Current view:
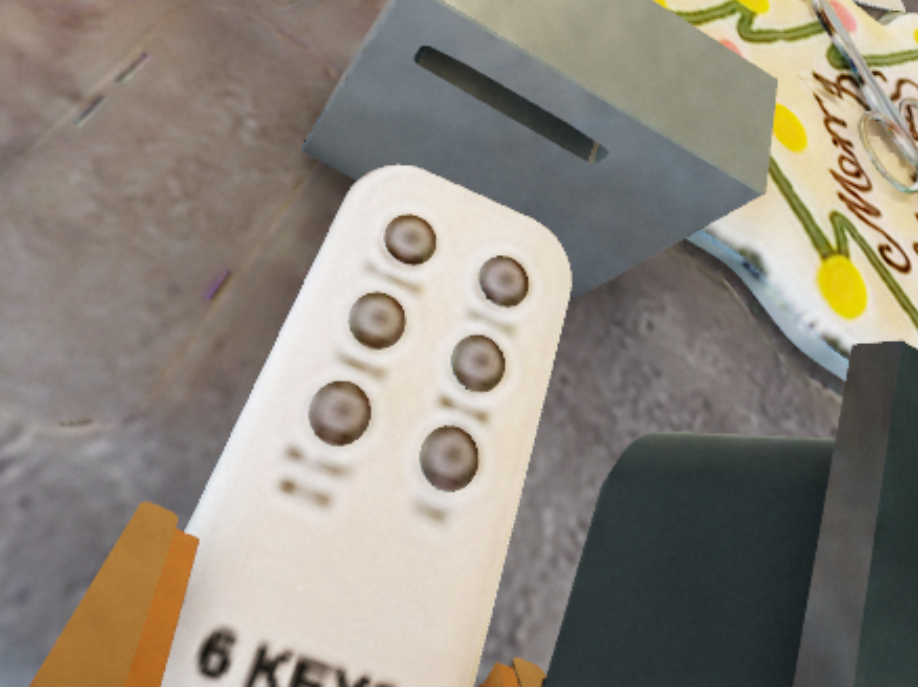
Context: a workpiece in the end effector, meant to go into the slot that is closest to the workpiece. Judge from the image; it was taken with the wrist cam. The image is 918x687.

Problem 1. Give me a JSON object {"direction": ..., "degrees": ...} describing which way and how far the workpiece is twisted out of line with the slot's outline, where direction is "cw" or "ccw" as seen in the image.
{"direction": "ccw", "degrees": 7}
